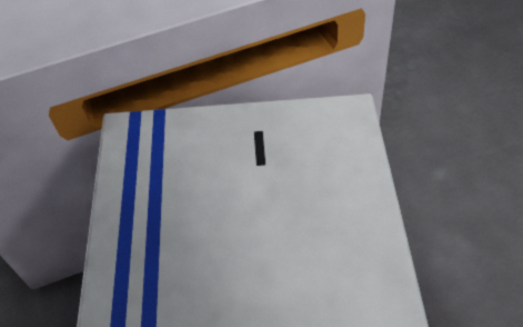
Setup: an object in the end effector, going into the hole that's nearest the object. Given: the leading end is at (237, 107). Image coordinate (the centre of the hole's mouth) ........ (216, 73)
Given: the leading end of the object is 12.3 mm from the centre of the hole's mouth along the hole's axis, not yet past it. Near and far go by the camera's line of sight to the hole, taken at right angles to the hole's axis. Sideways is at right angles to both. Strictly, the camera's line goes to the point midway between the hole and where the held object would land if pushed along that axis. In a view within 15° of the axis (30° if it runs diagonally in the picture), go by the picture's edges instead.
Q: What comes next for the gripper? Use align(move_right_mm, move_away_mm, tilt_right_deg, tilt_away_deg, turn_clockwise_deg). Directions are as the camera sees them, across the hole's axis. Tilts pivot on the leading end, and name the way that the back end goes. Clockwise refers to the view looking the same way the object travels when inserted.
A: align(-0.5, -0.2, 19, -4, -1)
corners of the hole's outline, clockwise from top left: (79, 101), (338, 19), (337, 48), (92, 129)
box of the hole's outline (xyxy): [79, 19, 338, 129]
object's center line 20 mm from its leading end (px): (241, 190)
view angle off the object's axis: 52°
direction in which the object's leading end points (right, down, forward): [-0.04, -0.83, 0.55]
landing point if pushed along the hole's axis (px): (218, 73)
